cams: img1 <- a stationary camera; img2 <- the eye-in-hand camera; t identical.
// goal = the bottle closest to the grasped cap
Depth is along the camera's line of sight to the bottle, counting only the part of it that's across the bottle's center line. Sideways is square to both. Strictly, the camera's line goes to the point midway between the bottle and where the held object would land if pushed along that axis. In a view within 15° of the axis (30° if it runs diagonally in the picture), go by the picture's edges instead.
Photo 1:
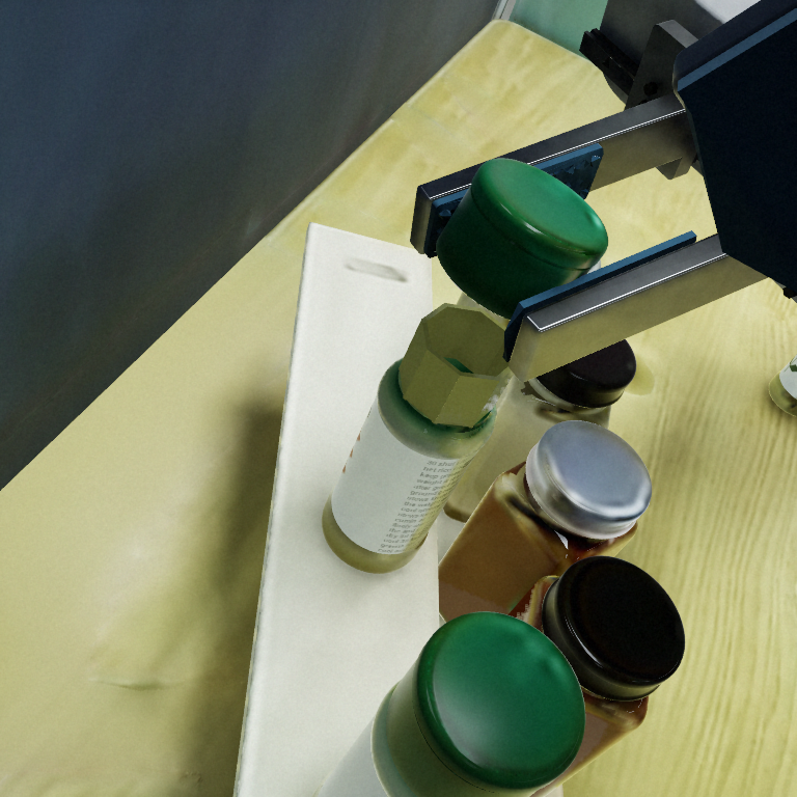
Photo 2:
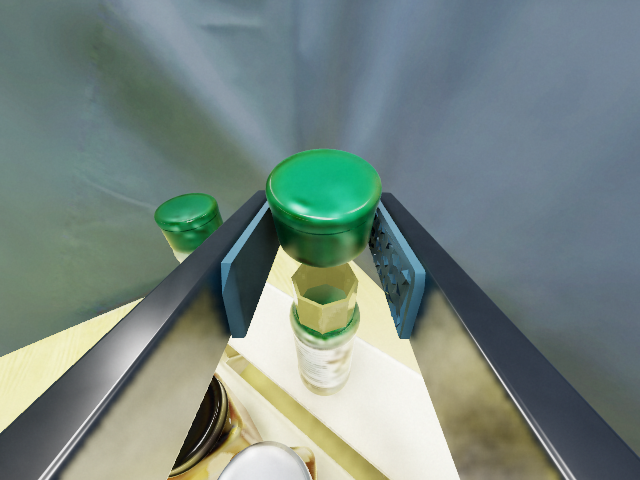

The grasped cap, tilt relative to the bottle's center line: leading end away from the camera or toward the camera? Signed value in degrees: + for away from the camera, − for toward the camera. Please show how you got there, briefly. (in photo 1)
If it were straight, the grasped cap would be seen about 54° from end-on
It's seen about 63° from end-on
Its upper end leans 63 - 54 = 9° away from the camera, so its leading end points toward the camera
Answer: -9

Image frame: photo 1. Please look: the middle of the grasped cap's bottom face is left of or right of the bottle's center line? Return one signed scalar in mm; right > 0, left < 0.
-2.0

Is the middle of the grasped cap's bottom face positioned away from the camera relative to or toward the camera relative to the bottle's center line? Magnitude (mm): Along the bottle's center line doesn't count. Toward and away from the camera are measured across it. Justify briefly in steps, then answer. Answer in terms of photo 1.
Photo 1: leading end at (496, 276), bottle at (471, 340)
Photo 2: leading end at (323, 229), bottle at (324, 279)
Let g be the gap along the axis, d the offset away from photo 1's camera, and s the offset to the right in photo 1
s ≈ -2.0 mm
In photo 1 it looks 16.6 mm out along the axis: 0.77 g + 0.64 d = 16.6
In photo 2 it looks 18.5 mm out along the axis: 0.64 g - 0.63 d - 0.44 s = 18.5
Solving: g = 24.3 mm, d = -3.3 mm
Answer: 3.3 mm toward
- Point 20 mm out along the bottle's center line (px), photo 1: (500, 286)
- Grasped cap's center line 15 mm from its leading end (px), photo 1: (529, 229)
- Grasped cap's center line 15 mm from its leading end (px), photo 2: (323, 199)
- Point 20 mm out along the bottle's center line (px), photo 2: (324, 244)
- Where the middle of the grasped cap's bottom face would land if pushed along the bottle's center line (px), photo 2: (324, 272)
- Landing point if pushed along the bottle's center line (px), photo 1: (461, 343)
